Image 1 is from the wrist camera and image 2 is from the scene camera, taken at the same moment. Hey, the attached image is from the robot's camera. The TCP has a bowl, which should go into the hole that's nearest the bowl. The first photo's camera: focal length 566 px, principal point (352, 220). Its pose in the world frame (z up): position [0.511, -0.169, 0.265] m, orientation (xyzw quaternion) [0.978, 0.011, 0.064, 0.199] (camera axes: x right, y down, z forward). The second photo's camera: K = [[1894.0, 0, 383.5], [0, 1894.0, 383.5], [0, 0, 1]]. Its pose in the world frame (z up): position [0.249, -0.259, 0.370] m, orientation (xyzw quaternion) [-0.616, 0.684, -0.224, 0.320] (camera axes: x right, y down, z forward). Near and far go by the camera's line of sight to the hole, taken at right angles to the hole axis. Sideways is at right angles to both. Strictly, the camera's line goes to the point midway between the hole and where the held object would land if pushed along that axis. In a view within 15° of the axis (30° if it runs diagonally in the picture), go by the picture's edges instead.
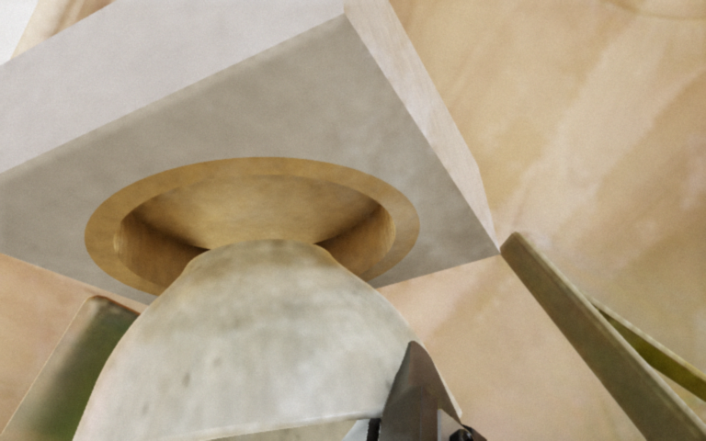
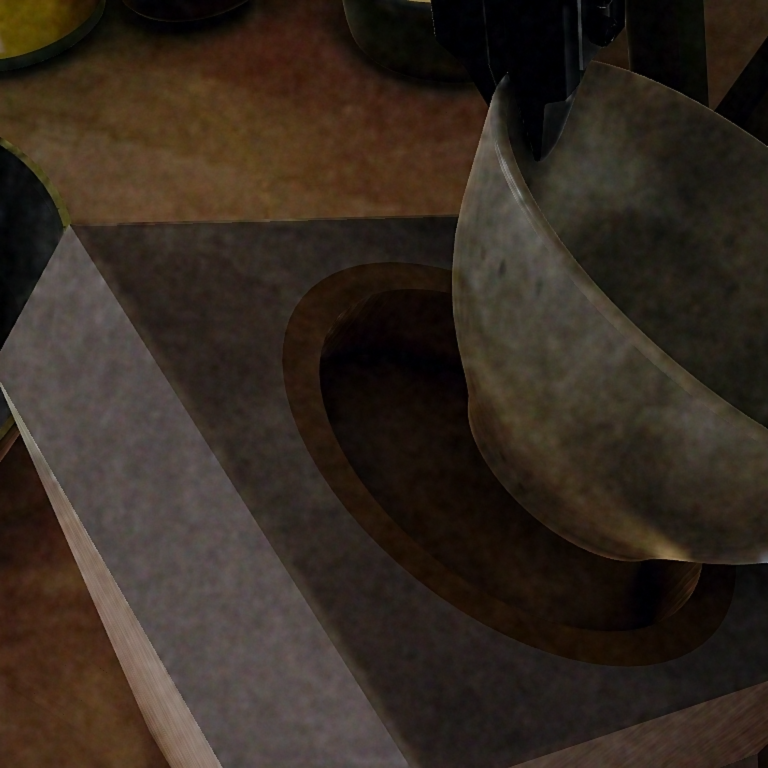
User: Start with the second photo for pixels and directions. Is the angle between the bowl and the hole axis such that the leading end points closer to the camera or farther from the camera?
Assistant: closer
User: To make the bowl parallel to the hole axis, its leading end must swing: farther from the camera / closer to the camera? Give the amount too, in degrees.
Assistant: farther, 3°
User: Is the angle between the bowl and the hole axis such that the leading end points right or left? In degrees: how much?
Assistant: left, 2°
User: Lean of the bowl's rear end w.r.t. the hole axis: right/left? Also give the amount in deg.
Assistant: right, 2°
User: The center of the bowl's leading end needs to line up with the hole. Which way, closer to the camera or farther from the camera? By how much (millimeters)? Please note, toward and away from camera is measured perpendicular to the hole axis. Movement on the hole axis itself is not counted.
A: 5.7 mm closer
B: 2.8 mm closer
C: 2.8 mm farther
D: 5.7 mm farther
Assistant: A
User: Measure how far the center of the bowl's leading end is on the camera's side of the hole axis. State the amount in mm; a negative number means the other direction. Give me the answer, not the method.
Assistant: -5.7
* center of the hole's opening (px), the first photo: (260, 249)
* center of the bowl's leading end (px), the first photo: (260, 268)
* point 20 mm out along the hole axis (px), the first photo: (263, 308)
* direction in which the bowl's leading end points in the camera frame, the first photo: [-0.14, -0.90, 0.41]
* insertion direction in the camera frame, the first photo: [-0.11, -0.88, 0.47]
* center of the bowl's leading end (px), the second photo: (571, 463)
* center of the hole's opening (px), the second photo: (517, 449)
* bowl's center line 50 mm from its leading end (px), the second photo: (728, 286)
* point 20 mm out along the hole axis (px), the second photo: (572, 381)
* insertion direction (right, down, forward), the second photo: [-0.48, 0.67, 0.57]
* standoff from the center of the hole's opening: 1.7 mm
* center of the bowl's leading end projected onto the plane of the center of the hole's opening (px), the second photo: (566, 469)
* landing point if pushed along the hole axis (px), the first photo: (260, 264)
